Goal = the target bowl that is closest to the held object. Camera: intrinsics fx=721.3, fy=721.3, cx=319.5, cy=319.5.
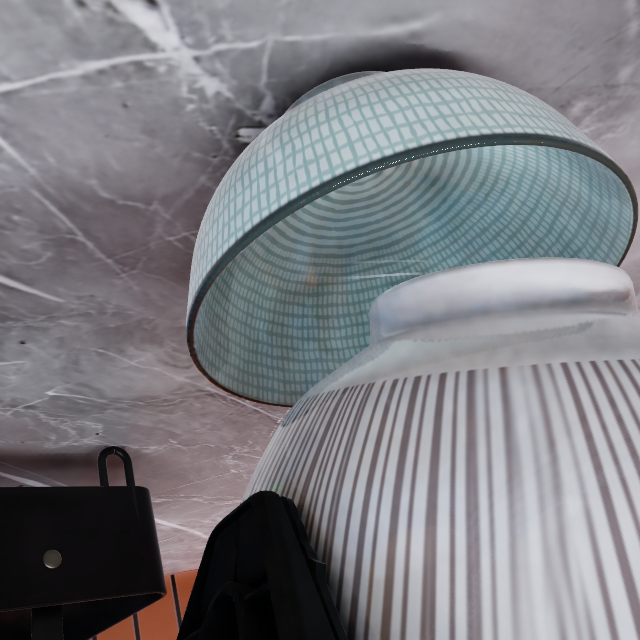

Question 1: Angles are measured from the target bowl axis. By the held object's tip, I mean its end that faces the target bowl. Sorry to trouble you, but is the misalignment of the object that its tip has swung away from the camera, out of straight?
No
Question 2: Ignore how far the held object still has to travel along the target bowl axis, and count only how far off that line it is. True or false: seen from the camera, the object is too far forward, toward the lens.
True
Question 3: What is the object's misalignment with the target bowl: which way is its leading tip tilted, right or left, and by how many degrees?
Right, 16 degrees
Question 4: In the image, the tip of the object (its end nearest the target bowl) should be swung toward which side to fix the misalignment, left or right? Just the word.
left
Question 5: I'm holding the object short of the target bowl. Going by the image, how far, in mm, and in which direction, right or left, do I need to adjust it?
17.4 mm, left
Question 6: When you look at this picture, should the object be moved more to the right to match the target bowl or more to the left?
left
